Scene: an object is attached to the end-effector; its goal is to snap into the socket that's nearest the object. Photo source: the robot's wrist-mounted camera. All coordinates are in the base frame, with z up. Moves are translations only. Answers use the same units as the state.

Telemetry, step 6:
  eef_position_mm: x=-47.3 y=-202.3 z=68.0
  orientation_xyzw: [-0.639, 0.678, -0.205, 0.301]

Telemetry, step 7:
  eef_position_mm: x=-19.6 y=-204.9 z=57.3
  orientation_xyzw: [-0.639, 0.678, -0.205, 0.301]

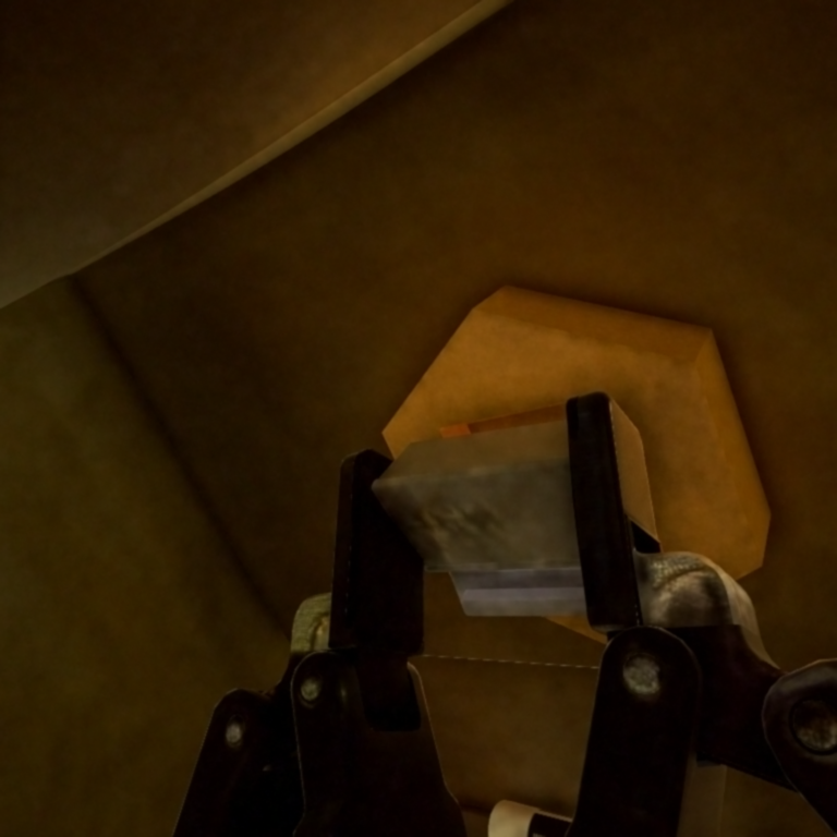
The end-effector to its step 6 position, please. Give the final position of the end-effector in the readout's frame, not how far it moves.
x=-47.3 y=-202.3 z=68.0
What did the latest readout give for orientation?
[-0.639, 0.678, -0.205, 0.301]
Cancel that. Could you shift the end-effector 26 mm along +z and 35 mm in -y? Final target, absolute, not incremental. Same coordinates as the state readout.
x=-19.6 y=-239.9 z=83.3
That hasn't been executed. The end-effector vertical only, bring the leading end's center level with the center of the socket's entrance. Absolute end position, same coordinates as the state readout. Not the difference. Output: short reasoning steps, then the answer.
Now at x=-19.6 y=-204.9 z=57.3
Move by x=0.0 y=0.0 z=-16.8
x: -19.6 + 0.0 = -19.6
y: -204.9 + 0.0 = -204.9
z: 57.3 - 16.8 = 40.5
So: x=-19.6 y=-204.9 z=40.5
